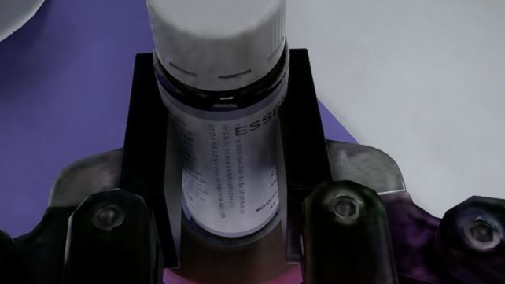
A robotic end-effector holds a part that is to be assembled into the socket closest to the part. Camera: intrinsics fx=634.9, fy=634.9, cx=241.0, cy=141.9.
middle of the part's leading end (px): (233, 199)
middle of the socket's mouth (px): (232, 191)
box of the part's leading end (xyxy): [187, 159, 279, 242]
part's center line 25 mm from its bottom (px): (229, 151)
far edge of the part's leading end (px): (230, 159)
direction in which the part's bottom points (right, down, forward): [0.02, 0.50, 0.87]
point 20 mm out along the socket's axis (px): (229, 154)
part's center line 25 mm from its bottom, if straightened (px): (229, 152)
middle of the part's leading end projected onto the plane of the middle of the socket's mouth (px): (233, 201)

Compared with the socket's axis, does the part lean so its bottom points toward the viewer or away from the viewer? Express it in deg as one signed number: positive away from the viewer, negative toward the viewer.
-1

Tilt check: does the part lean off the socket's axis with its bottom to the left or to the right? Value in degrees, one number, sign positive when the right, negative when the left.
0

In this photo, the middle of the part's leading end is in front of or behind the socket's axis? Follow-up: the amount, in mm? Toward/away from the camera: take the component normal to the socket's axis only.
3 mm in front

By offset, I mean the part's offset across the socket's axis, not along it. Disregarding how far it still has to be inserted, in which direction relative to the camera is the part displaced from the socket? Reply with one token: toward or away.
toward
